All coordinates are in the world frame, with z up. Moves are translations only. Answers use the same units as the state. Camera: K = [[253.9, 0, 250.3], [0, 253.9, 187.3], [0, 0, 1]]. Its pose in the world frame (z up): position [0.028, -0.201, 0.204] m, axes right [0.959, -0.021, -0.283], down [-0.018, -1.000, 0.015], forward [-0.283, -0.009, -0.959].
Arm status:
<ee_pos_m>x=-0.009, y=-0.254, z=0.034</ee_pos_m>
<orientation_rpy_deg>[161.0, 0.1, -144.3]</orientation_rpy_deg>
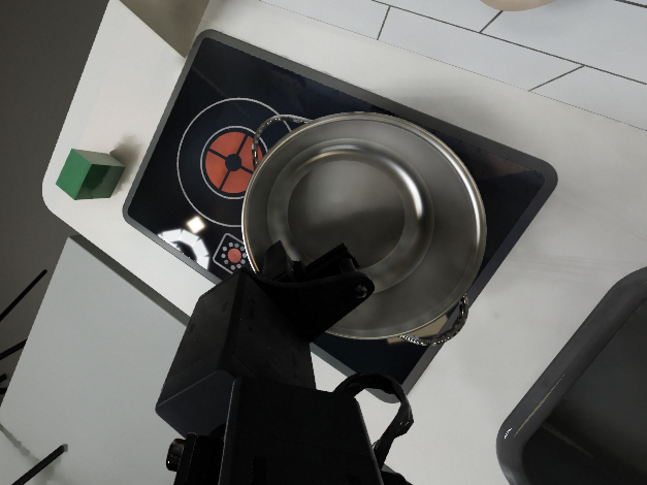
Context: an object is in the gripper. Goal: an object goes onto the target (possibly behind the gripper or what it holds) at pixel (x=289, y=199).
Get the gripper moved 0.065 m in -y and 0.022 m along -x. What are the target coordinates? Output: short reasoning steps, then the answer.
Now at x=-0.009, y=-0.254, z=0.034
Move by x=-0.022, y=-0.065, z=0.000
x: -0.009 - 0.022 = -0.031
y: -0.254 - 0.065 = -0.319
z: 0.034 + 0.000 = 0.034
Answer: x=-0.031, y=-0.319, z=0.034
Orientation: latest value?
[161.0, 0.1, -144.3]
